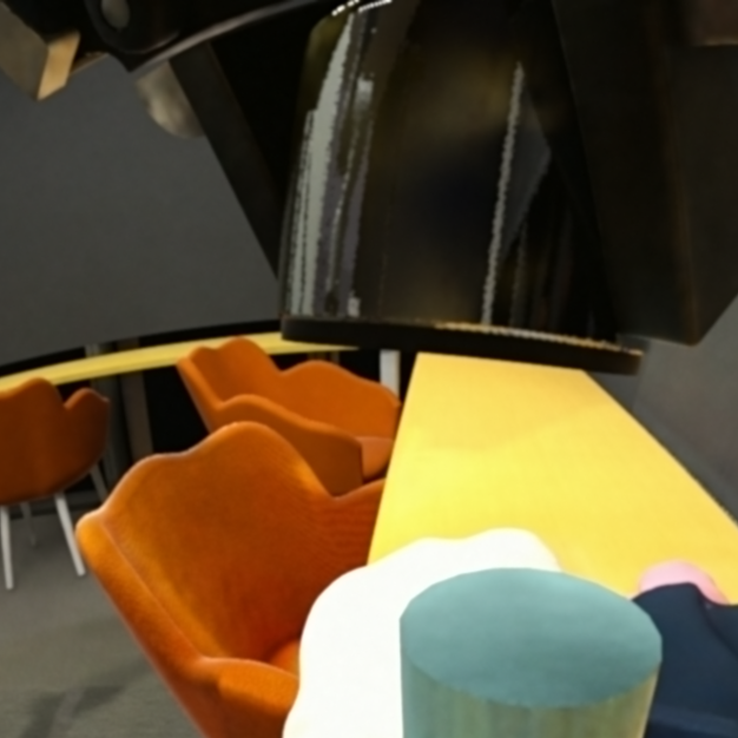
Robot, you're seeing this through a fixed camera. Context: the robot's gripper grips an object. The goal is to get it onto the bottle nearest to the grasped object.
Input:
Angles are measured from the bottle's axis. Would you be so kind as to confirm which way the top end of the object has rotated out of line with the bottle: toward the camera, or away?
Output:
Away
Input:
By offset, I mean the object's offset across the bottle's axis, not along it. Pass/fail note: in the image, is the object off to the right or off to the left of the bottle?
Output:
Off to the left
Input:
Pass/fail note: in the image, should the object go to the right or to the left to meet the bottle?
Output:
To the right
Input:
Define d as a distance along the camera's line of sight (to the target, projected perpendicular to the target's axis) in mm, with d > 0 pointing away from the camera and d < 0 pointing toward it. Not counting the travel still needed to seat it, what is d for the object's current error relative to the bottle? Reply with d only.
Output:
1.1
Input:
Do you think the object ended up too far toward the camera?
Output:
No
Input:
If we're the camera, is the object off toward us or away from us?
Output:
away from us
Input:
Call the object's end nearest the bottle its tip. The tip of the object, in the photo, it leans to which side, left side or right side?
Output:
left
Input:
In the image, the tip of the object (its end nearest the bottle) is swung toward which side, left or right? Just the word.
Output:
left
